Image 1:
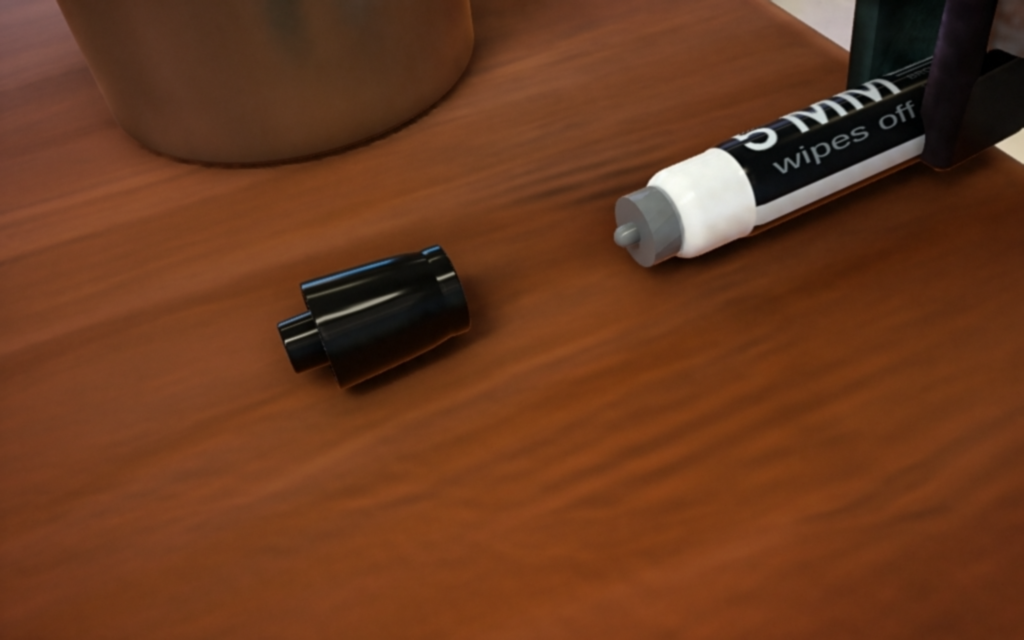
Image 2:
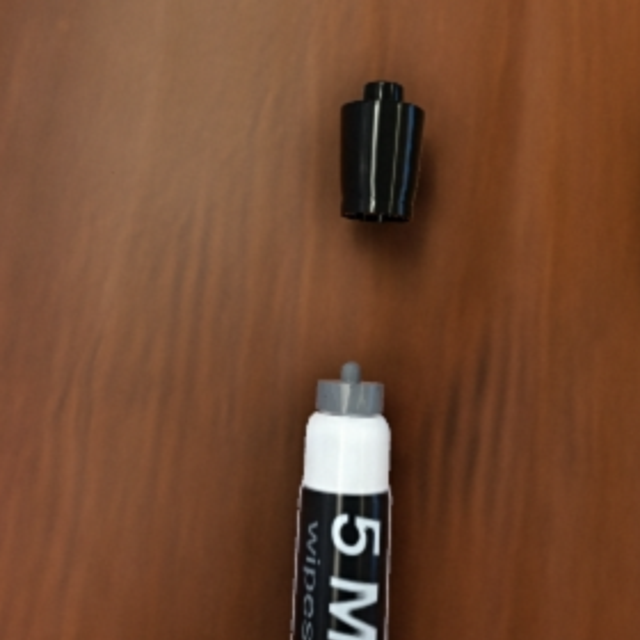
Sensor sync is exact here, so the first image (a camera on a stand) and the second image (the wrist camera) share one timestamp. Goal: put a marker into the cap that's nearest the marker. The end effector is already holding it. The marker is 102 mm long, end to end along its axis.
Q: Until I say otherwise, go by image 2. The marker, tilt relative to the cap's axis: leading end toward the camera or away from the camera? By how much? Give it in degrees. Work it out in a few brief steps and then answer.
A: If it were straight, the marker would be seen about 94° from end-on
It's seen about 92° from end-on
Its tail end leans 94 - 92 = 2° toward the camera, so its leading end points away from the camera
=> 2 degrees away

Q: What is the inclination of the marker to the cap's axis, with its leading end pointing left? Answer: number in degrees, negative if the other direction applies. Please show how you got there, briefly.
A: Leading end at (351, 361)
30 mm back along its center line: (344, 525)
If it were straight, that would be at (341, 523)
The difference has a component of 3.0 px right
At about 5.25 px/mm, that's 3.0 / 5.25 = 0.6 mm
Its tail end leans asin(0.6 / 30) = 1° that way, so its leading end points left
=> 1
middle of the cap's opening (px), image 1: (452, 287)
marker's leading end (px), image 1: (615, 240)
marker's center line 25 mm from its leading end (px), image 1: (735, 189)
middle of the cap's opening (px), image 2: (376, 218)
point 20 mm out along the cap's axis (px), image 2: (370, 316)
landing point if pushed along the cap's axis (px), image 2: (360, 217)
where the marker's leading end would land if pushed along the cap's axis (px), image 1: (460, 299)
